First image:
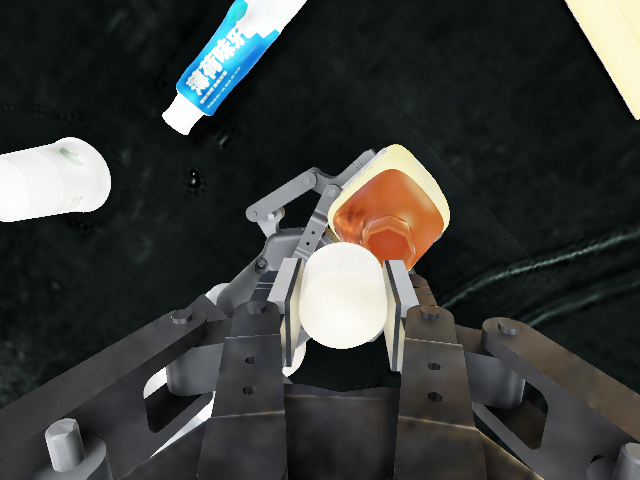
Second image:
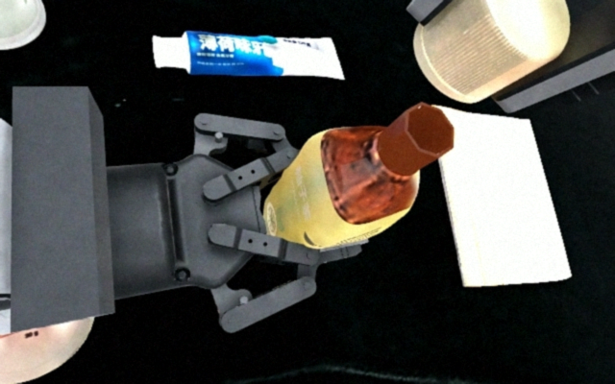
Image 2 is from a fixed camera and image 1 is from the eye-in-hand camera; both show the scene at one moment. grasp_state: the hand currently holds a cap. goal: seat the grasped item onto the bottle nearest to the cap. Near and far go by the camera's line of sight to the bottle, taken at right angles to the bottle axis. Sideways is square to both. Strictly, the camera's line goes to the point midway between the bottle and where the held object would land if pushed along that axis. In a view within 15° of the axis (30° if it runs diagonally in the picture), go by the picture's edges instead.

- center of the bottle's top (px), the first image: (387, 252)
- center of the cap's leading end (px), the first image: (343, 278)
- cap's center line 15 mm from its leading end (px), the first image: (343, 297)
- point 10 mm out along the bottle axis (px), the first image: (386, 259)
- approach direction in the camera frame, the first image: [0.17, -0.27, 0.95]
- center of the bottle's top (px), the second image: (430, 129)
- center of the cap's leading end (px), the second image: (453, 57)
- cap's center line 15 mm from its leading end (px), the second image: (494, 28)
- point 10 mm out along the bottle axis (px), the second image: (447, 117)
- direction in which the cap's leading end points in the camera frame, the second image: [-0.35, 0.15, 0.92]
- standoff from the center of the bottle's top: 31.1 mm
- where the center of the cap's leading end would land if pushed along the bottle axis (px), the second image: (398, 108)
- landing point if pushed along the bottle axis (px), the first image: (351, 254)

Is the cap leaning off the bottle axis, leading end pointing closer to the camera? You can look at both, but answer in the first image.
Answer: yes

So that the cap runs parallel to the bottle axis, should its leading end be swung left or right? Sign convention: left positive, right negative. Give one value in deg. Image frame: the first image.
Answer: -7.2

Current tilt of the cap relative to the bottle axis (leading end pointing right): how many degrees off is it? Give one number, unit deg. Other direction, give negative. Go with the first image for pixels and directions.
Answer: -7.2

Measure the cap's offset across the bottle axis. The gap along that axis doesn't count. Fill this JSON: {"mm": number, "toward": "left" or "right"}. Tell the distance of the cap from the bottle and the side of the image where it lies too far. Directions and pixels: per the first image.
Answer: {"mm": 15.2, "toward": "left"}

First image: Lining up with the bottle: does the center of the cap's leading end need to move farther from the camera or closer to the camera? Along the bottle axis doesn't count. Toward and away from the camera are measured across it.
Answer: closer
